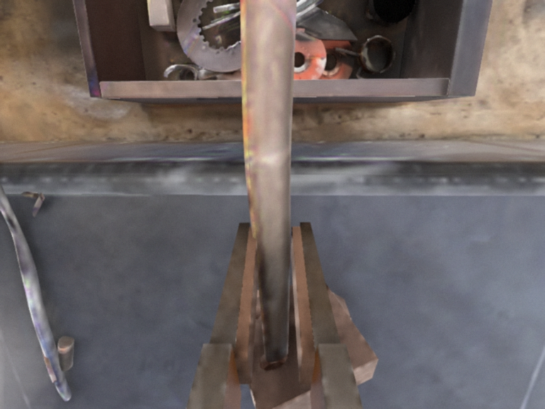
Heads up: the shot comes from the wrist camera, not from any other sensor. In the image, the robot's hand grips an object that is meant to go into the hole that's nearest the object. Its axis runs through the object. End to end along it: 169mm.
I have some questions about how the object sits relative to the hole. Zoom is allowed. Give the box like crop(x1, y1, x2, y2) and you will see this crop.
crop(220, 300, 320, 400)
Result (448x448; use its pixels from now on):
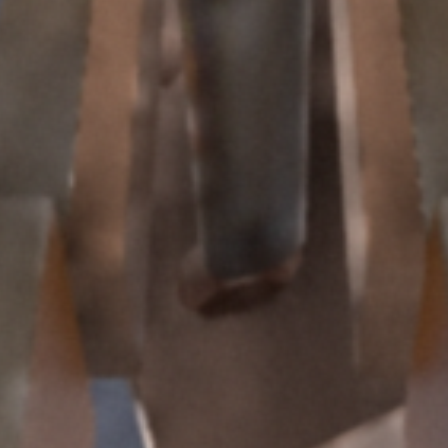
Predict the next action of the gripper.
Swing the object's back end 3° left and 11° to the near side, pivoting on its leading end. Move the object 2 mm left. Then push it straight in.
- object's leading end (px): (253, 258)
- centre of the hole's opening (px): (237, 267)
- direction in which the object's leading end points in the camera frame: [0.02, 0.92, 0.40]
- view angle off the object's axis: 38°
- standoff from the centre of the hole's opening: 3 mm
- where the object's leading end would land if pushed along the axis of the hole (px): (254, 272)
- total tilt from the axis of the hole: 11°
